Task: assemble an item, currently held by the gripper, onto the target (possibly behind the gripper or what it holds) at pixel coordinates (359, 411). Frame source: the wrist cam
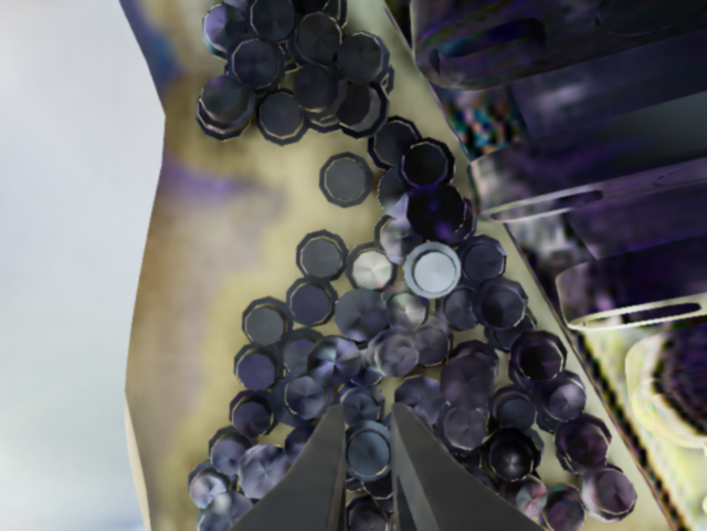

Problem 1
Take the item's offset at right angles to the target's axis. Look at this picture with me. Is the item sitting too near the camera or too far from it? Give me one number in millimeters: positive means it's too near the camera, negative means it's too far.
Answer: -5.7 mm
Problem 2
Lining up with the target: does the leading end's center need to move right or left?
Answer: left
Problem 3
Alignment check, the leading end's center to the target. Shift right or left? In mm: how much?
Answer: left, 1.6 mm
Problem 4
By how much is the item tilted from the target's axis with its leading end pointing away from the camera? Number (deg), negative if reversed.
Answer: 18
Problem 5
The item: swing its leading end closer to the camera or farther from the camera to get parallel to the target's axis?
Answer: closer
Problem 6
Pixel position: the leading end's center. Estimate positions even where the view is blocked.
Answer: [367, 449]
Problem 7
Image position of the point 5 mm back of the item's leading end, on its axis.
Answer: [368, 453]
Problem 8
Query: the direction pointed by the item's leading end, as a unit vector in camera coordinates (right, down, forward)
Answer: [-0.01, 0.18, 0.98]
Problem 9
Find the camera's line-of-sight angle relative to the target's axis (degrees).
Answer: 23°
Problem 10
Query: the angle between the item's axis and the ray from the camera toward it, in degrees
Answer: 10°
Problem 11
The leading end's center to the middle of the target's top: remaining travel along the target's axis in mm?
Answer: 7.8 mm
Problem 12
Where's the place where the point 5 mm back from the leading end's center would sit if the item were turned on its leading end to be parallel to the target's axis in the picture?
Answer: [367, 460]
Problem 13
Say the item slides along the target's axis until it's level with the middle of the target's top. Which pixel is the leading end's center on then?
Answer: [366, 434]
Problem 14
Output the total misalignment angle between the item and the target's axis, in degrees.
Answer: 18°
